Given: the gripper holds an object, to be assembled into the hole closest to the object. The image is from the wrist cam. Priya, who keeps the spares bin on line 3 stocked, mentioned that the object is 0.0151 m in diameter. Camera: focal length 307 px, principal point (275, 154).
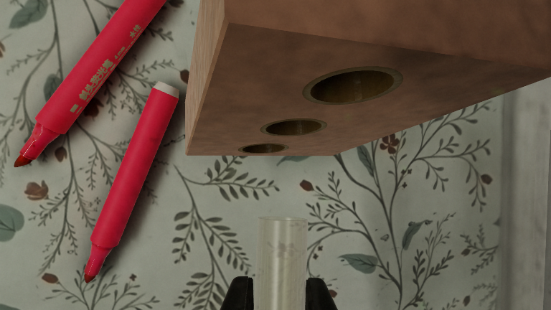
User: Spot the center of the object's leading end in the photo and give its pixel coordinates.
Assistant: (282, 218)
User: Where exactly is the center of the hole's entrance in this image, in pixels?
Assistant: (293, 128)
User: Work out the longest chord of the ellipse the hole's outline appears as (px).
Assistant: 56 px
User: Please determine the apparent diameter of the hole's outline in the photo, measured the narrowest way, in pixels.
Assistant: 14 px
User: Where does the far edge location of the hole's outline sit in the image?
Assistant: (293, 134)
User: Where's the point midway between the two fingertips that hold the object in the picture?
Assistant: (278, 294)
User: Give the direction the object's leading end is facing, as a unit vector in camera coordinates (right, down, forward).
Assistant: [0.04, -0.99, 0.13]
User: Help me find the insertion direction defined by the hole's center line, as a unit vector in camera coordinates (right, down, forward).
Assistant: [-0.06, -0.98, 0.17]
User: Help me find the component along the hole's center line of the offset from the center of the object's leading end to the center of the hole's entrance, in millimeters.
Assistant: 28.4 mm
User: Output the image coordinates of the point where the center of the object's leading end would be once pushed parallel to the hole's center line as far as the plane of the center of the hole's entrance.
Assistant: (277, 127)
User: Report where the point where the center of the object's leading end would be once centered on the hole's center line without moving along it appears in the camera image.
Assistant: (299, 217)
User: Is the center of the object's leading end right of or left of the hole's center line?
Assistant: Left
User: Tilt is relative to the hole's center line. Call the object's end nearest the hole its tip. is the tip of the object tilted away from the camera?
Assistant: no
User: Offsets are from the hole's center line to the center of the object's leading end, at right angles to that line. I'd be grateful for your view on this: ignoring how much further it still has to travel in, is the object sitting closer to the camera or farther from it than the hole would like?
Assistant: closer
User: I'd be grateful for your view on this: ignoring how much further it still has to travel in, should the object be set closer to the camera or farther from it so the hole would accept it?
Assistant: farther
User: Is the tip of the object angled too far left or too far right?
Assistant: Too far right
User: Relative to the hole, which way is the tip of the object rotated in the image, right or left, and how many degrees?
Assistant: Right, 6 degrees
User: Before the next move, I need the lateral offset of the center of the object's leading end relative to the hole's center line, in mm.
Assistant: 5.8 mm
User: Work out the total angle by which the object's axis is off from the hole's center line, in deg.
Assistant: 6 degrees
